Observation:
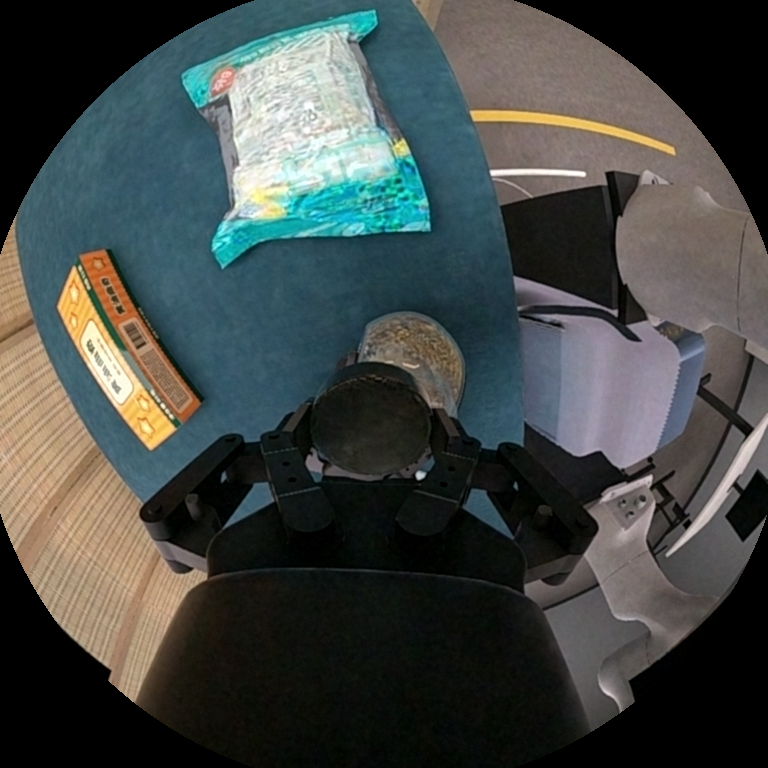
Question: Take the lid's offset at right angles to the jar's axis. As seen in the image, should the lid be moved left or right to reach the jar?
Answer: Right
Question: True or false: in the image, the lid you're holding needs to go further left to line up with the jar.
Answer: False
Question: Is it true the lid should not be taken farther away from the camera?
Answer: No
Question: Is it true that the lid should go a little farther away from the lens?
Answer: Yes
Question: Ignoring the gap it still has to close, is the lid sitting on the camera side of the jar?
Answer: Yes
